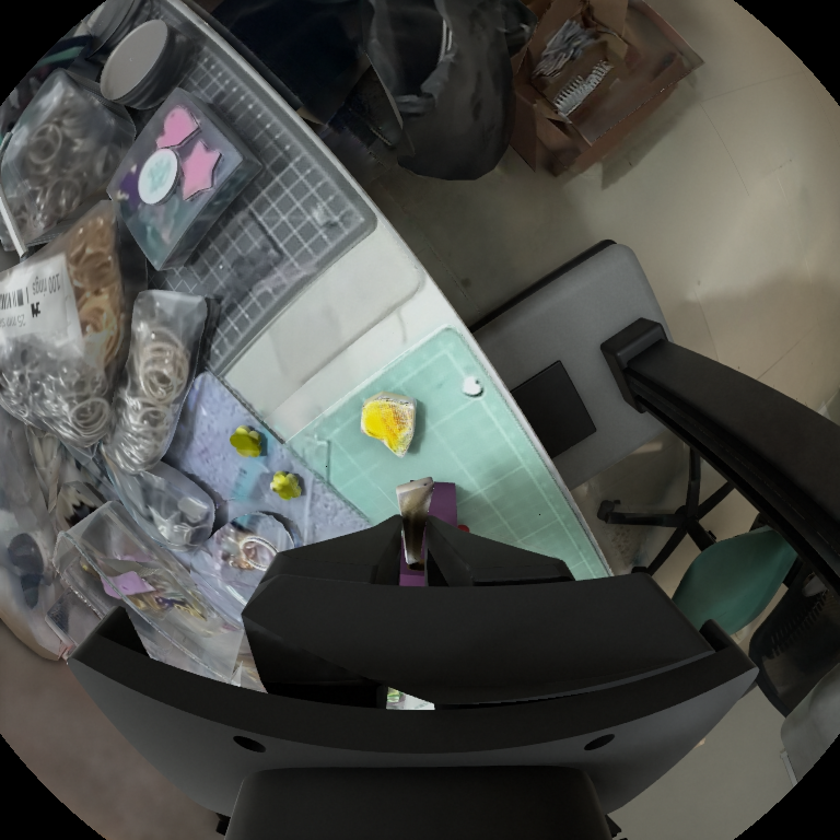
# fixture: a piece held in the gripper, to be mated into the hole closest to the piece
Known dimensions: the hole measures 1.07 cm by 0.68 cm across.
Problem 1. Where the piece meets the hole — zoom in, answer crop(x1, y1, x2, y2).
crop(340, 500, 450, 610)
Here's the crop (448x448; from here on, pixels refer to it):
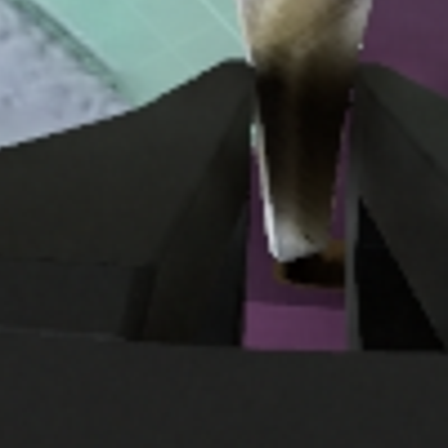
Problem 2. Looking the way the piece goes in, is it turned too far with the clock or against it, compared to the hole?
Against it
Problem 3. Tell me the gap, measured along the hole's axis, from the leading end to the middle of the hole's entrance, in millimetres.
4.7 mm
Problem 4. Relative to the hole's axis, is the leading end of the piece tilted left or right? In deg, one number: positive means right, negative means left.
0
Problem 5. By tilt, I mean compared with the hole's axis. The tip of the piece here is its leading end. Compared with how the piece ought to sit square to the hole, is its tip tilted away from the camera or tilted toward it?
Away from the camera
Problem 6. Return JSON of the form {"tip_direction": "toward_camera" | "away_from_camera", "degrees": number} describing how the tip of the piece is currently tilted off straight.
{"tip_direction": "away_from_camera", "degrees": 7}
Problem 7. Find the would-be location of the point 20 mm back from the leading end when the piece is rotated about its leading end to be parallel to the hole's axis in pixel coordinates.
(304, 96)
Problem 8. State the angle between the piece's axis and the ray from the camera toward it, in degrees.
38°
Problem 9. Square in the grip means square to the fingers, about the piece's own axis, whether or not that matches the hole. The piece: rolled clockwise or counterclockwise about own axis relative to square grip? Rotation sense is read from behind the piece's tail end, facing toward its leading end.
counterclockwise
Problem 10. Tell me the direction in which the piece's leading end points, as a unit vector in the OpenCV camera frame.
[-0.04, 0.86, 0.50]
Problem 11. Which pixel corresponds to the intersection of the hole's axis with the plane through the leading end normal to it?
(334, 233)
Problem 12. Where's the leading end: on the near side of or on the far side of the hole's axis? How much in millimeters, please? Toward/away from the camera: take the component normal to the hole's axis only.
near side, 1.8 mm
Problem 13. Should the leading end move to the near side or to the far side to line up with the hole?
far side
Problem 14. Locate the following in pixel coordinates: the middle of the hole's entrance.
(332, 264)
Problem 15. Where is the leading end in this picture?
(297, 243)
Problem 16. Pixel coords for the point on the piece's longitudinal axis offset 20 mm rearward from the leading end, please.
(302, 114)
